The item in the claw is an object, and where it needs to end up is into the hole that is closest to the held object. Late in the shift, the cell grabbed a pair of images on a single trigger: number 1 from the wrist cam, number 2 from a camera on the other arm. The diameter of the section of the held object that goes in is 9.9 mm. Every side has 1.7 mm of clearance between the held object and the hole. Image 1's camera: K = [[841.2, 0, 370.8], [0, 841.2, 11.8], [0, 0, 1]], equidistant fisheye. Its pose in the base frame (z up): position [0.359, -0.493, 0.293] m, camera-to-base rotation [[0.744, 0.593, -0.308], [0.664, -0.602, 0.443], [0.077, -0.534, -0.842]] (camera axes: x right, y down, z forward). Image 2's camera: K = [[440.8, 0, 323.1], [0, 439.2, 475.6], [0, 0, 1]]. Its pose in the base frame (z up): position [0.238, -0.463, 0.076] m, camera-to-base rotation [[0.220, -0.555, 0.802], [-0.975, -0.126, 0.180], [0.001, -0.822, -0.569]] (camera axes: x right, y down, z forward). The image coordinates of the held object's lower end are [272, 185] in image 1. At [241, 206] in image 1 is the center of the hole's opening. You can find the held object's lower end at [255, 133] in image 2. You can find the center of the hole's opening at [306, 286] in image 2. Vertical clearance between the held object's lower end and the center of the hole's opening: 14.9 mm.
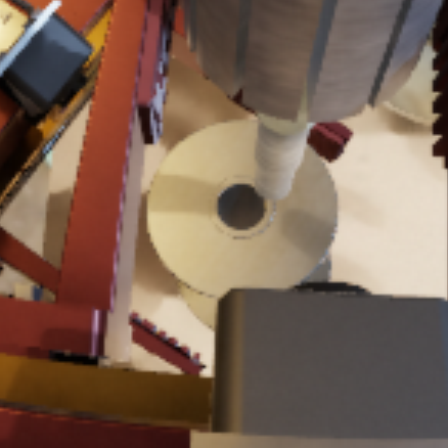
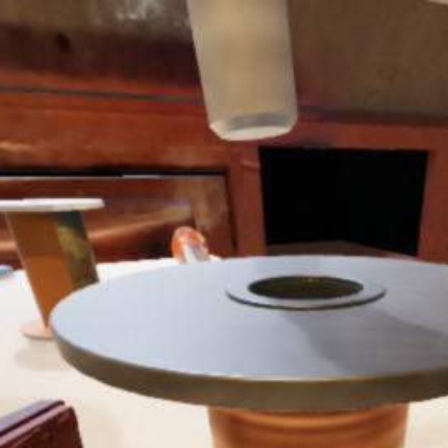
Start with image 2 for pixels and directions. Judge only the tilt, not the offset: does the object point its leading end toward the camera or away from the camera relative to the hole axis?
Toward
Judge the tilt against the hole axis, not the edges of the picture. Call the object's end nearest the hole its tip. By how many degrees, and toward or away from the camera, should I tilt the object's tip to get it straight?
4 degrees, away from the camera.
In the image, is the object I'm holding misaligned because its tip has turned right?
Yes
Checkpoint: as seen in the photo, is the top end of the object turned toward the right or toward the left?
left
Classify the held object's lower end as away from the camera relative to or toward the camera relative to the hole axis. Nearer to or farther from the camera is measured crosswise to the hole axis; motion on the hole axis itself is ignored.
Away
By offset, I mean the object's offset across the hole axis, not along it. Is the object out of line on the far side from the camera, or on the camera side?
On the far side from the camera, 7.7 mm.
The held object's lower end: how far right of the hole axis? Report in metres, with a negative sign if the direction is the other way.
-0.0051
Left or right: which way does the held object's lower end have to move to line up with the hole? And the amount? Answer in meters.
Right, 0.0051 m
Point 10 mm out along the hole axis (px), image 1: [239, 194]
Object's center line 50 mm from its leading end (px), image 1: [289, 93]
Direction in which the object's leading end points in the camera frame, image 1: [-0.18, 0.57, 0.80]
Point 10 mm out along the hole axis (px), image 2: [304, 186]
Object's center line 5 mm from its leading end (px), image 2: [247, 75]
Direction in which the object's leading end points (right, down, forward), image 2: [0.10, 0.85, 0.52]
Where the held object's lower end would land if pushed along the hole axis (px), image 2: [265, 274]
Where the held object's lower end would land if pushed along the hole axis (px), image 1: [273, 203]
